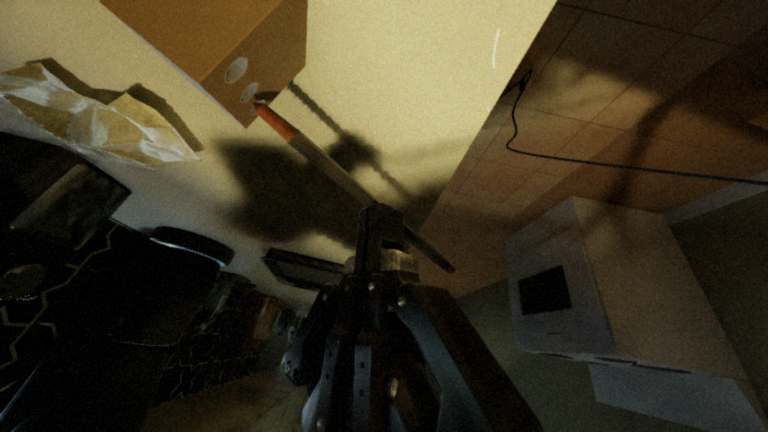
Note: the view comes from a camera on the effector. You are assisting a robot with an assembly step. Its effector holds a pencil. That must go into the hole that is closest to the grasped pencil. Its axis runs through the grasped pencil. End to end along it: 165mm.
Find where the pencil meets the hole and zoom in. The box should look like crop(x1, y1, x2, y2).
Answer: crop(200, 60, 310, 170)
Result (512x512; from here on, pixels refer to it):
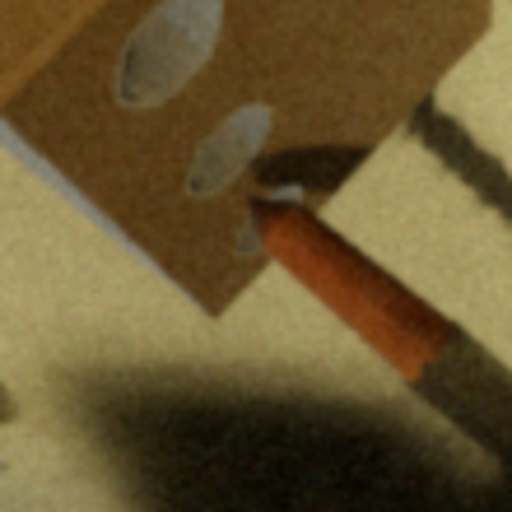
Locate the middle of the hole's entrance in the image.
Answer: (230, 151)
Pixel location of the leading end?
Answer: (246, 196)
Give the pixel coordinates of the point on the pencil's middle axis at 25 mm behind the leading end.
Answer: (490, 402)
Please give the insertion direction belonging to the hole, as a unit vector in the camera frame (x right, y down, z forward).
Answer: [-0.71, -0.62, -0.35]
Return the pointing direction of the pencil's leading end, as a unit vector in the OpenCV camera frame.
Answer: [-0.64, -0.54, -0.55]
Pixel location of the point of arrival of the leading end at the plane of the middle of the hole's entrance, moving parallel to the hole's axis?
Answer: (207, 162)
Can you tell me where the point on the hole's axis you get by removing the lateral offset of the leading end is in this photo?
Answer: (268, 184)
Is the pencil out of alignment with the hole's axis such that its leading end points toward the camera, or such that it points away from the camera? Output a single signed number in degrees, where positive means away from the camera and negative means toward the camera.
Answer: -13
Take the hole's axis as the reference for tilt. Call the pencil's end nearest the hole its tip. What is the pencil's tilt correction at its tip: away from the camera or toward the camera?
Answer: The tip needs 13° away from the camera.
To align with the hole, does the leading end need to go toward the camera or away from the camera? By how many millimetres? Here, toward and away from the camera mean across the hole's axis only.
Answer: away, 2.1 mm
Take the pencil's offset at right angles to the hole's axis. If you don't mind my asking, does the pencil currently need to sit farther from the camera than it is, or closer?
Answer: farther
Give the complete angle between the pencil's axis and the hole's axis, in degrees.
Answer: 13°
